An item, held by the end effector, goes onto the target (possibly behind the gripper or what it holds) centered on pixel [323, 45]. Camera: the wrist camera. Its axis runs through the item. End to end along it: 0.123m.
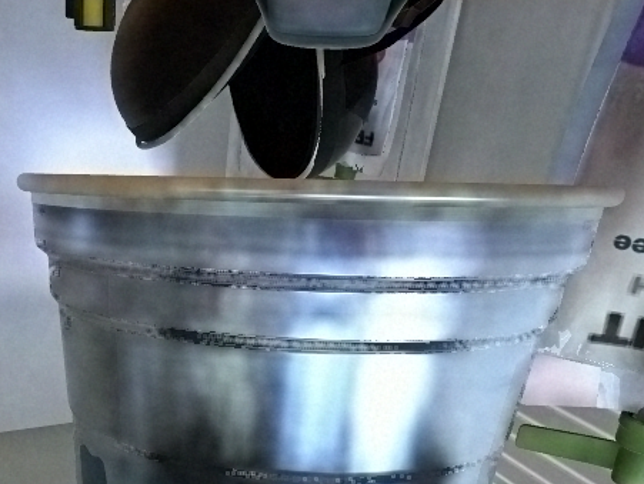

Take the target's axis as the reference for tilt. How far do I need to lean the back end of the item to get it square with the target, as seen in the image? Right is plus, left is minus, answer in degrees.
-2°
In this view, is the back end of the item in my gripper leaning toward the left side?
No
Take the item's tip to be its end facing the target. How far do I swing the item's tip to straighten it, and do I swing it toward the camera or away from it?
9°, toward the camera
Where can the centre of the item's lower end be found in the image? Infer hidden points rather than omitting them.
(300, 178)
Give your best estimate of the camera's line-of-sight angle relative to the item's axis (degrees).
90°
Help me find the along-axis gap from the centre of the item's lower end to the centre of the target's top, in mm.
20 mm
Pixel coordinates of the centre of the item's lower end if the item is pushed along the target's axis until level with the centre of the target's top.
(318, 46)
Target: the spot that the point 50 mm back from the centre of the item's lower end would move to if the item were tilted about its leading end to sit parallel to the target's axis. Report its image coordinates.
(266, 437)
